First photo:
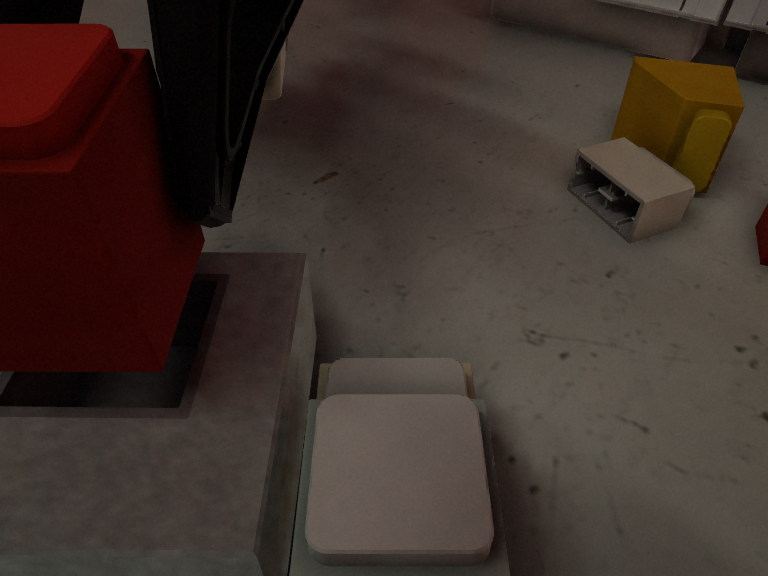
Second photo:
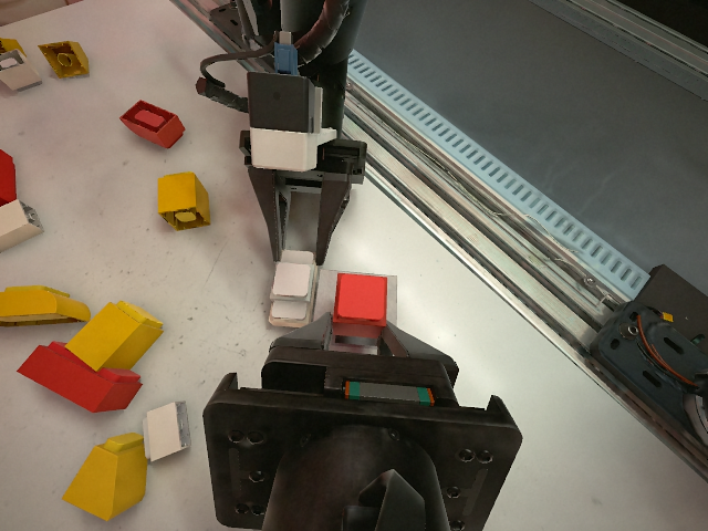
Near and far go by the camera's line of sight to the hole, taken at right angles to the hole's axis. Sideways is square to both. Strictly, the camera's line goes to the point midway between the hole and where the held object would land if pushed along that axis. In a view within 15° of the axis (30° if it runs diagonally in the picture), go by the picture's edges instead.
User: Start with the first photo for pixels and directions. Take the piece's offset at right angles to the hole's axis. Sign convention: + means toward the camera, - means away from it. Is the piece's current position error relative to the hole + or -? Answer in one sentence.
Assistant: The error is +.
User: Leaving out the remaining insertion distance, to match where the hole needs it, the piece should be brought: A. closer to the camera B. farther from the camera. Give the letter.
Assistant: B
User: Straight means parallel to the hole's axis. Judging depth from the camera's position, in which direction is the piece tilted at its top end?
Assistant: Toward the camera's position
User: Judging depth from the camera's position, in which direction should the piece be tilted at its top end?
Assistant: Away from the camera's position
